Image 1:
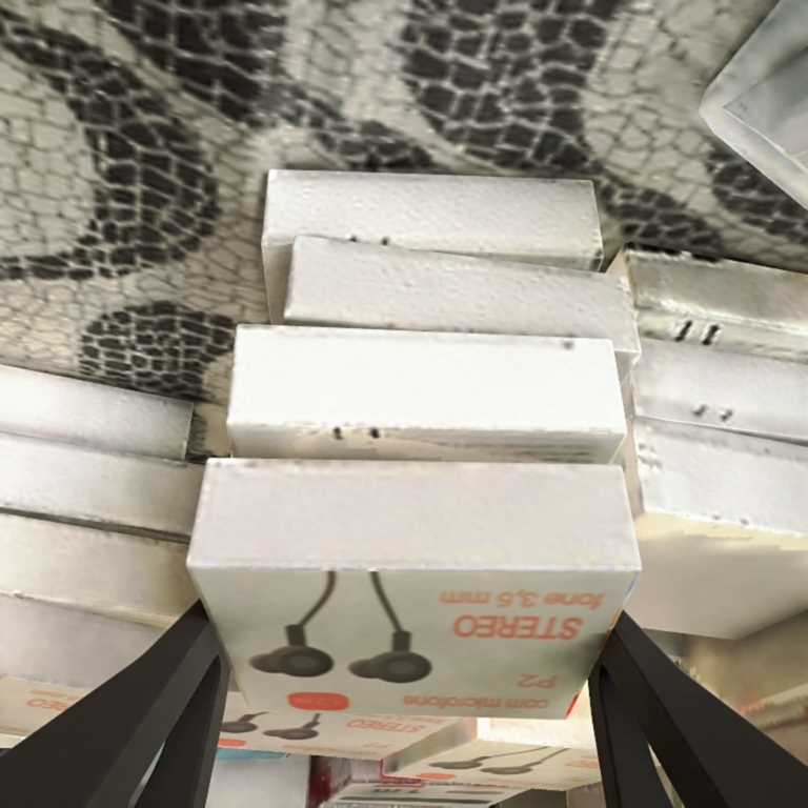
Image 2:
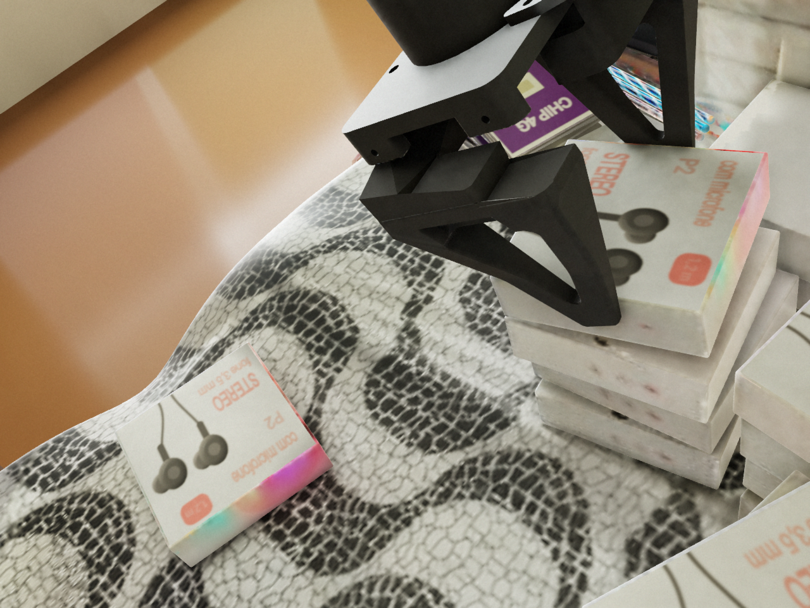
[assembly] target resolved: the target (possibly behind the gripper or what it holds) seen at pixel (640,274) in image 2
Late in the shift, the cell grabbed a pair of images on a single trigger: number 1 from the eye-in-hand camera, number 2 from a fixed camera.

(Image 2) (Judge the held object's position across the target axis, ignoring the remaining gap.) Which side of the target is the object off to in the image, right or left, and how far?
Left, 1 mm
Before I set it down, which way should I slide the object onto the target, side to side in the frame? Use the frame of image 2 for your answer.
Right
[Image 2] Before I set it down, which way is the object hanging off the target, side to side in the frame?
Left
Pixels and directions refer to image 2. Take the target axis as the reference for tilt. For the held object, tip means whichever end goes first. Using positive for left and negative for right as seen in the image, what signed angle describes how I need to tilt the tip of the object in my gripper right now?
6°
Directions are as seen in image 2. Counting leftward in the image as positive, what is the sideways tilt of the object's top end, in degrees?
6°
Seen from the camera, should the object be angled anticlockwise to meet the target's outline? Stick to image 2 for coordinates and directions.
No
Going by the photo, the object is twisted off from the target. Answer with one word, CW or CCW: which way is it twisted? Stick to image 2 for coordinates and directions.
CCW
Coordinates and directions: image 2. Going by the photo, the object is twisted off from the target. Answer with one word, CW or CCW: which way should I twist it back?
CW
